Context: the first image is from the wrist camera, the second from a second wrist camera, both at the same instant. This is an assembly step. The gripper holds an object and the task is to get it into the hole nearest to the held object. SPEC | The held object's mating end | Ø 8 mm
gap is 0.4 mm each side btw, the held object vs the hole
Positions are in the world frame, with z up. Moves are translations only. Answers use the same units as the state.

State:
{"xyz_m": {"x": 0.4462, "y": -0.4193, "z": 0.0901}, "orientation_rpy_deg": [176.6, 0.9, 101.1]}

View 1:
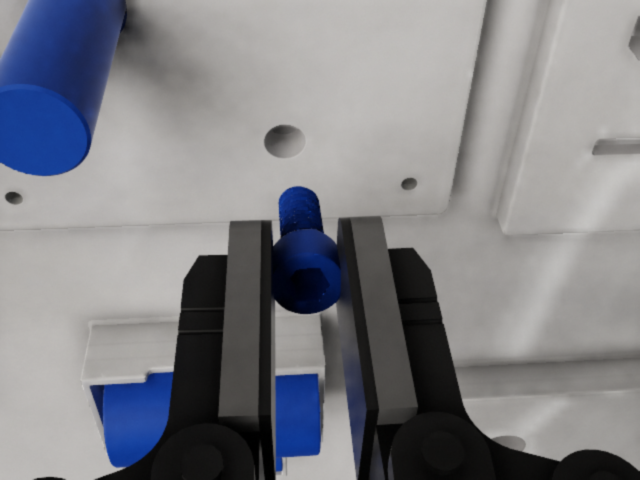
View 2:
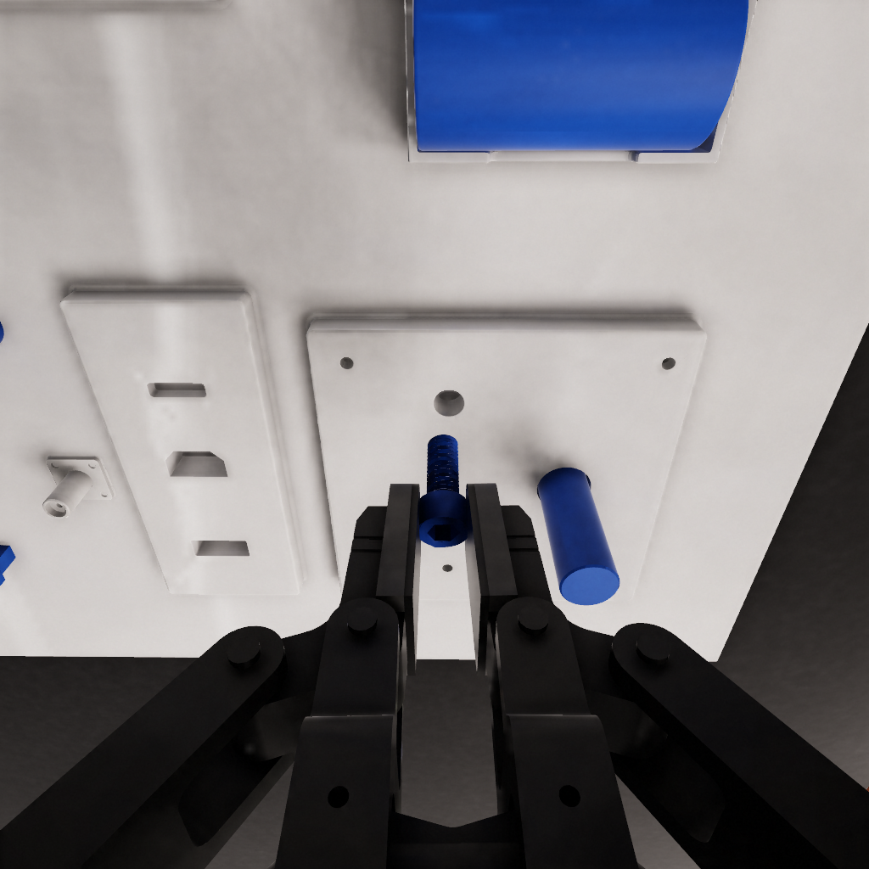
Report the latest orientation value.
[176.6, 0.9, 101.1]
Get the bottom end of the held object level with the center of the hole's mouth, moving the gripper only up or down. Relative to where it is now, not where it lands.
{"x": 0.0000, "y": 0.0000, "z": -0.0207}
